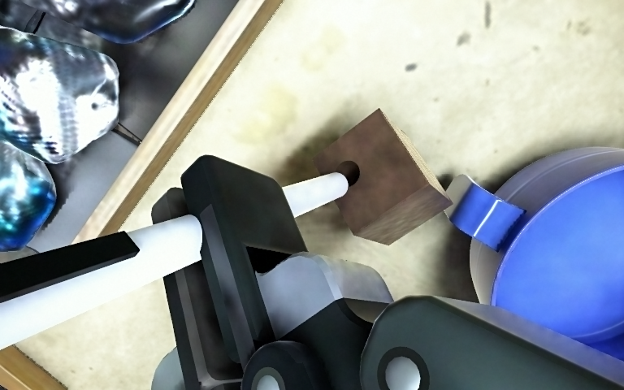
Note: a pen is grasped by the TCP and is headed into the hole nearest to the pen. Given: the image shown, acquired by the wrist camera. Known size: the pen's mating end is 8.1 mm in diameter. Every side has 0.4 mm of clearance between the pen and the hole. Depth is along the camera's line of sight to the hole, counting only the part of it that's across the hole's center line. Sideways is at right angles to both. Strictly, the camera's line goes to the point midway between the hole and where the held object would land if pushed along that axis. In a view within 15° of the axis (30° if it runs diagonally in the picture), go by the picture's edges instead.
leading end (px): (337, 184)
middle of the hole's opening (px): (347, 173)
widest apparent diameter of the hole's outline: 27 px
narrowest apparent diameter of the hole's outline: 24 px
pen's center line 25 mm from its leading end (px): (307, 195)
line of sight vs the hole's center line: 28°
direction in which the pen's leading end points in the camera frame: [0.38, -0.14, 0.91]
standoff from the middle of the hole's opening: 4 mm
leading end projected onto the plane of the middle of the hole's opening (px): (342, 186)
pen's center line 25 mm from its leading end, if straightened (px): (299, 165)
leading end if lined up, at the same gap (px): (342, 171)
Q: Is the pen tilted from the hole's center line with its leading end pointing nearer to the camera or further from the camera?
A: further
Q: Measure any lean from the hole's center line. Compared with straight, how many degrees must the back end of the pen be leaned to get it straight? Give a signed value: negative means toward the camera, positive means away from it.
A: +14°
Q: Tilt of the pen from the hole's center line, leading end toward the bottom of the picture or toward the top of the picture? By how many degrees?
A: up, 14°
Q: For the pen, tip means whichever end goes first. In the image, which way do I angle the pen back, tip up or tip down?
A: Tip down
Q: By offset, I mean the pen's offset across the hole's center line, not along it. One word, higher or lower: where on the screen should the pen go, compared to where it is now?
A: higher
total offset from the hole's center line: 5 mm
